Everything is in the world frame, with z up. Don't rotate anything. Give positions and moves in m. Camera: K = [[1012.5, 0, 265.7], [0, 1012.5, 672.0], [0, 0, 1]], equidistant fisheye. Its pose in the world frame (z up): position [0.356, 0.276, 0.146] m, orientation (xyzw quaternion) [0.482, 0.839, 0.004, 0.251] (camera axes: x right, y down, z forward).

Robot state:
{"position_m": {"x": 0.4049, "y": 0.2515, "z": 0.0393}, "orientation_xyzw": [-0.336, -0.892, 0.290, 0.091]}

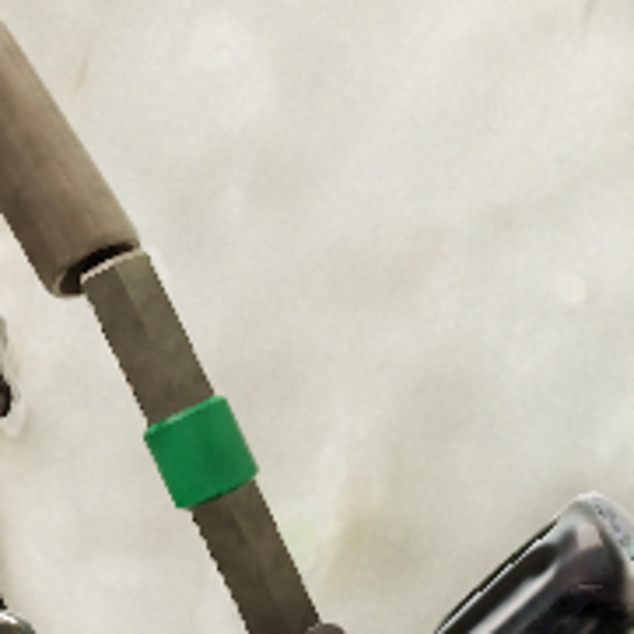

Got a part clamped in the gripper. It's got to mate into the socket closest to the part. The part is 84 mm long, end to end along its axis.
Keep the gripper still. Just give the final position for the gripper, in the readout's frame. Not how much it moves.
{"x": 0.4049, "y": 0.2515, "z": 0.0393}

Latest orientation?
[-0.336, -0.892, 0.290, 0.091]
